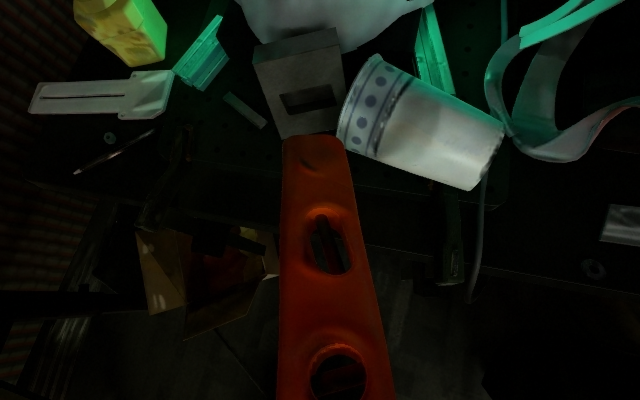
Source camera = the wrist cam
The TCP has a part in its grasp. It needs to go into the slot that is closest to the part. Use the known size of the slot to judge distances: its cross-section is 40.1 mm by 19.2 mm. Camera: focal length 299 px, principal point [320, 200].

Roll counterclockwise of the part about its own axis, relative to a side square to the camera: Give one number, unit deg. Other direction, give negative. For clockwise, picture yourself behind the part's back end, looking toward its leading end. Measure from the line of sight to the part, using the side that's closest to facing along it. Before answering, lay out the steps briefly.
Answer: Across its leading end, its midline runs from [292, 144] to [333, 143]
Square to the camera, that would run from [292, 146] to [333, 142]
So it's rolled about 5° clockwise
Answer: -5
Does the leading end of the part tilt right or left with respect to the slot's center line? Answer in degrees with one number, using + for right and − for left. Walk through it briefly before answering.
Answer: Leading end at [313, 144]
50 mm back along its center line: [319, 206]
If it were straight, that would be at [318, 206]
The difference has a component of 0.8 px right
At about 1.88 px/mm, that's 0.8 / 1.88 = 0.4 mm
Its back end leans asin(0.4 / 50) = 0° that way
Answer: 0
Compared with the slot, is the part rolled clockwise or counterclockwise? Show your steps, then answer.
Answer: Across its leading end, its midline runs from [292, 144] to [333, 143]
Matched to the slot, that would run from [293, 148] to [333, 140]
So it's rolled about 13° clockwise
Answer: Clockwise
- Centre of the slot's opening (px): [308, 100]
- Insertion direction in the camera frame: [-0.07, -0.78, 0.62]
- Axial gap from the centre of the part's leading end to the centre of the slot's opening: 48.7 mm
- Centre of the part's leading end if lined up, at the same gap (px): [312, 144]
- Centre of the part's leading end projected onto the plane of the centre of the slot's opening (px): [309, 100]
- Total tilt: 1 deg
